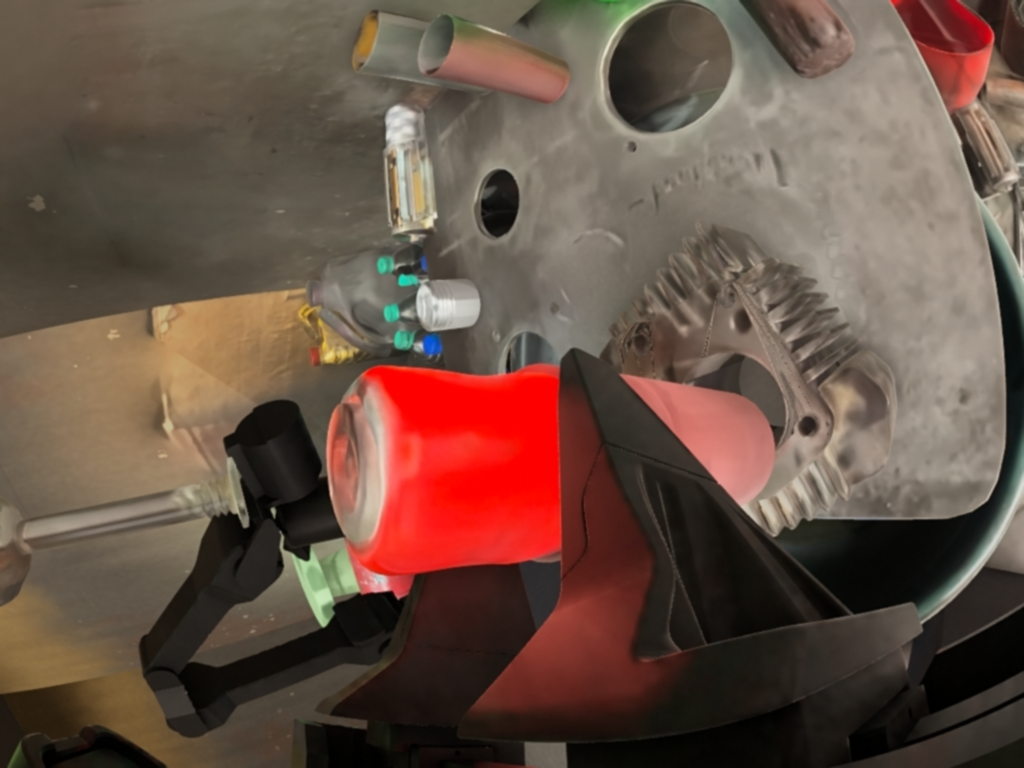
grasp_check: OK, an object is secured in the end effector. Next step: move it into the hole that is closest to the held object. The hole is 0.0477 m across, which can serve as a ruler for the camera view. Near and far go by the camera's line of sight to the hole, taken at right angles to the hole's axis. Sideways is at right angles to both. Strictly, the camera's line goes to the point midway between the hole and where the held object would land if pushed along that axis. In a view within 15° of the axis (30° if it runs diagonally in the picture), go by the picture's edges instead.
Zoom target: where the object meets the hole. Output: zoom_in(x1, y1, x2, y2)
zoom_in(400, 208, 960, 768)
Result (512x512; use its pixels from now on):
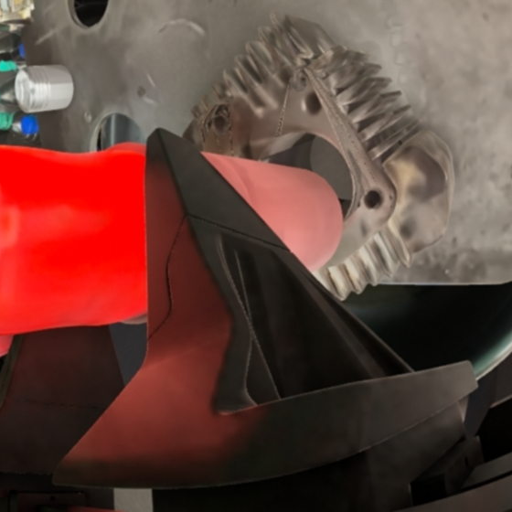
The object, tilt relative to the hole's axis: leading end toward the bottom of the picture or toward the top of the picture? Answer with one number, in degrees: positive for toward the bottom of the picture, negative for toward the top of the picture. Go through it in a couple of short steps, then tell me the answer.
Leading end at x=293, y=222
50 mm back along its center line: x=227, y=227
If it were straight, that would be at x=231, y=264
The difference has a component of 33.9 px toward the top of the picture
At about 2.95 px/mm, that's 33.9 / 2.95 = 11.5 mm
Its rear end leans asin(11.5 / 50) = 13° that way, so its leading end points toward the bottom of the picture
=> 13
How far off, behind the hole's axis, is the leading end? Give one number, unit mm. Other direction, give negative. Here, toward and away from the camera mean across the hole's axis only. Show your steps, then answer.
Leading end at x=293, y=222, hole at x=300, y=187
Gap along the axis ≈ 8.0 mm
Pushed straight in, it lands at x=300, y=217
Its miss has a component of 15.5 px away from the viewer
Scale that way ≈ 1.98 px/mm
Offset = 15.5 / 1.98 = 7.8 mm
=> 7.8
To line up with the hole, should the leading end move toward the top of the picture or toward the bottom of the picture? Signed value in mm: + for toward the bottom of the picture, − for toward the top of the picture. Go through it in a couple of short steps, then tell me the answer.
Leading end at x=293, y=222, hole at x=300, y=187
Gap along the axis ≈ 8.0 mm
Pushed straight in, it lands at x=300, y=217
Its miss has a component of 25.1 px toward the bottom of the picture
Scale that way ≈ 2.24 px/mm
Offset = 25.1 / 2.24 = 11.2 mm
=> -11.2
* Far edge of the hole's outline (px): x=262, y=212
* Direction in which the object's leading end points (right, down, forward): [0.80, 0.08, 0.60]
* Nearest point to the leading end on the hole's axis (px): x=293, y=191
